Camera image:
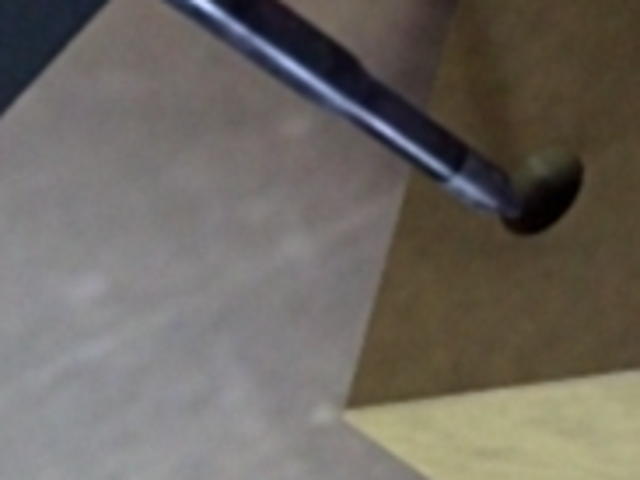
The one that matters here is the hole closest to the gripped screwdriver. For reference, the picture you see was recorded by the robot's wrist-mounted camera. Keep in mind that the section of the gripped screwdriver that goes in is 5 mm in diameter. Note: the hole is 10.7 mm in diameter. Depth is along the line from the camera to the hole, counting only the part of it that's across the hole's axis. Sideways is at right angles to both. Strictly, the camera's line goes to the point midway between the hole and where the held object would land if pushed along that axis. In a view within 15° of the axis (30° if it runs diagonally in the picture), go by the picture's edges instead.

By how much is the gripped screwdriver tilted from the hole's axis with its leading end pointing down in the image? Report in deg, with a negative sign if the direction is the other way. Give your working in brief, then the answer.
Leading end at (518, 210)
30 mm back along its center line: (318, 68)
If it were straight, that would be at (331, 48)
The difference has a component of 23.8 px down in the image
At about 10.64 px/mm, that's 23.8 / 10.64 = 2.2 mm
Its back end leans asin(2.2 / 30) = 4° that way, so its leading end points up in the image
So: -4
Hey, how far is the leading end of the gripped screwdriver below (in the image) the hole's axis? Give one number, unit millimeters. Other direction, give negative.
3.0
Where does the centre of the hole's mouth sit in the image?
(541, 191)
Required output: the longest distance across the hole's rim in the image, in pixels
104 px
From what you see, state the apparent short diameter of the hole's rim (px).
65 px
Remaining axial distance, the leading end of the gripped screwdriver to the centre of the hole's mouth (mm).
0.8 mm
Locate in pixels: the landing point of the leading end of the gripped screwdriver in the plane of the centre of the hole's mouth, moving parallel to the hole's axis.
(522, 214)
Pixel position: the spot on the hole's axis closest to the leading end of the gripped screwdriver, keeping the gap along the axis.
(536, 187)
